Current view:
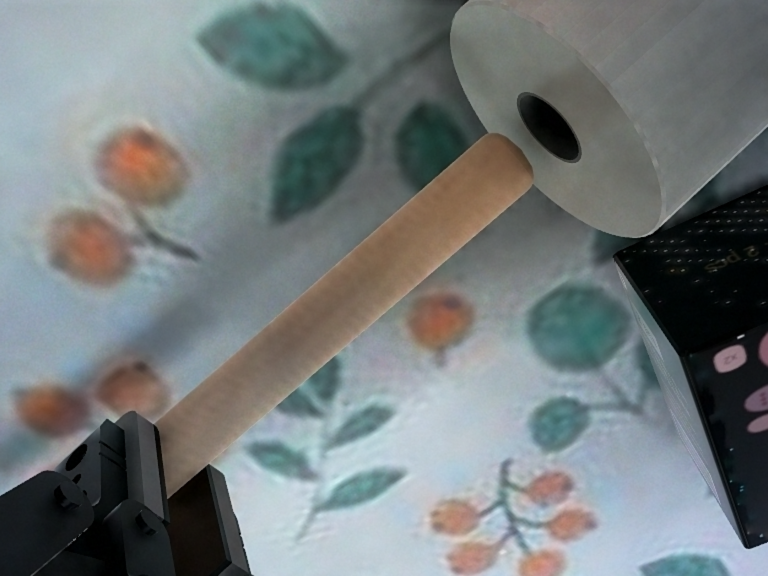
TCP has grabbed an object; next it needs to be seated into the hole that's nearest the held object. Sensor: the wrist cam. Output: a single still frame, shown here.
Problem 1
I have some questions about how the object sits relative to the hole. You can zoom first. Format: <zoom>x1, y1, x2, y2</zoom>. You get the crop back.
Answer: <zoom>360, 0, 640, 280</zoom>
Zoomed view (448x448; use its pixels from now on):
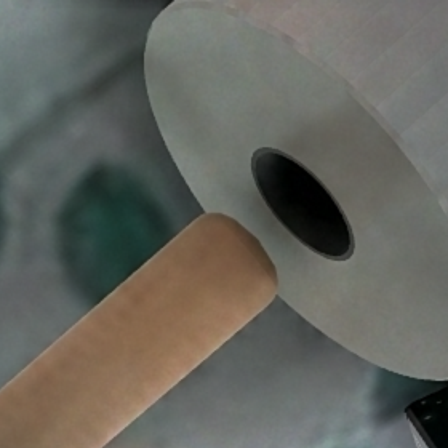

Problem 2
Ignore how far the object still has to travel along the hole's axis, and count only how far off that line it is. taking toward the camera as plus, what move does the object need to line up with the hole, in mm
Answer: +11 mm

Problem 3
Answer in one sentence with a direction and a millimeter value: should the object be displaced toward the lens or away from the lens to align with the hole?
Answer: It should be displaced 11 mm toward the lens.

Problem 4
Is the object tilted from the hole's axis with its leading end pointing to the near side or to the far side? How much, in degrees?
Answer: near side, 14.7°

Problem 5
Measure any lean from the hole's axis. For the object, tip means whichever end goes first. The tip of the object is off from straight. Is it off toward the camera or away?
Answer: toward
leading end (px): [257, 239]
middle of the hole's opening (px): [301, 205]
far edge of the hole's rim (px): [282, 221]
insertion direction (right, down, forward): [0.74, -0.66, 0.14]
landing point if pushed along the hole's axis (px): [275, 223]
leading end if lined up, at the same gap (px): [282, 221]
